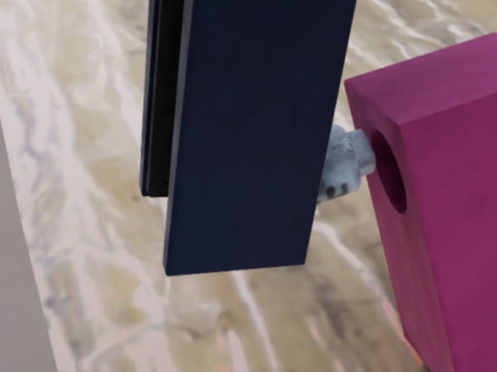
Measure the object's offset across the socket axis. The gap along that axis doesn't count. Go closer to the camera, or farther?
Closer.

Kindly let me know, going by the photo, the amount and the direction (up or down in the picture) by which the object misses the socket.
Up, 5.2 mm
